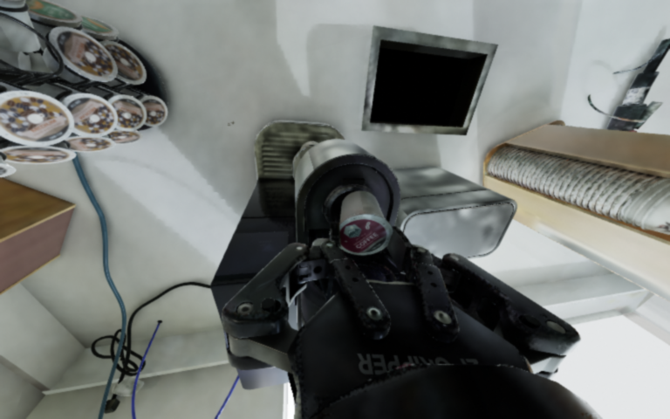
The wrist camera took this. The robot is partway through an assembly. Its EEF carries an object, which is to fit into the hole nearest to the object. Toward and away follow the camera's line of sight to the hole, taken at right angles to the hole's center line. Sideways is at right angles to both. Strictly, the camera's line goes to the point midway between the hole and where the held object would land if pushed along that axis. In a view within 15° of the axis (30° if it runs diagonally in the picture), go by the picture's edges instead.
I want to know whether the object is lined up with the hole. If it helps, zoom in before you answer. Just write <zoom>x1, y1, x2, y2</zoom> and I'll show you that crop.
<zoom>310, 170, 430, 290</zoom>
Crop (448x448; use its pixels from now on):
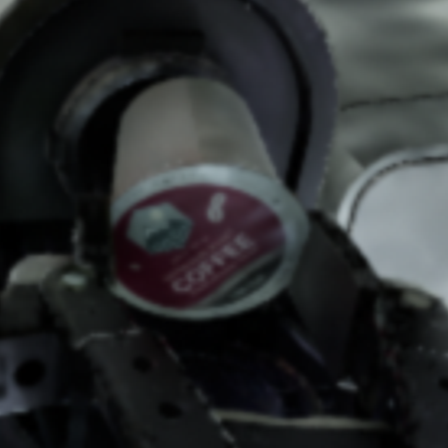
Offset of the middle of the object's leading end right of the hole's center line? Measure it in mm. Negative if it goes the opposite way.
10
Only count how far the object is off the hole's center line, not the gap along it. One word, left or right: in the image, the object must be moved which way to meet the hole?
left
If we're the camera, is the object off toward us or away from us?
toward us
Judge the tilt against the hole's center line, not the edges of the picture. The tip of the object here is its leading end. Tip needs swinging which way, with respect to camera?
Away from the camera.
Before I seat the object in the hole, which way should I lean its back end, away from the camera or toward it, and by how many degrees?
Toward the camera, by 2 degrees.
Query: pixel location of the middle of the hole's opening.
[155, 149]
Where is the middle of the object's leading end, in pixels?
[185, 132]
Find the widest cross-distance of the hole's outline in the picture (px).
159 px
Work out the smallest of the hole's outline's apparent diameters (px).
133 px
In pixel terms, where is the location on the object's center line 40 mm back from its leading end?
[199, 234]
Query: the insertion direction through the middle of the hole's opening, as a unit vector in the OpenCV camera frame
[-0.19, -0.47, 0.86]
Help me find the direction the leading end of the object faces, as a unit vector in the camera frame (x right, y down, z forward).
[0.02, -0.61, 0.79]
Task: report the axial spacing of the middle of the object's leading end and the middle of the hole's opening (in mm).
6 mm
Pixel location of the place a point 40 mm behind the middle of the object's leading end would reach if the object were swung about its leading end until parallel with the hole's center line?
[236, 211]
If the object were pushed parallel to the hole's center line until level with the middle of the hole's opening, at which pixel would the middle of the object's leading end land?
[179, 123]
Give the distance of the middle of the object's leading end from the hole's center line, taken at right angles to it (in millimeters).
10 mm
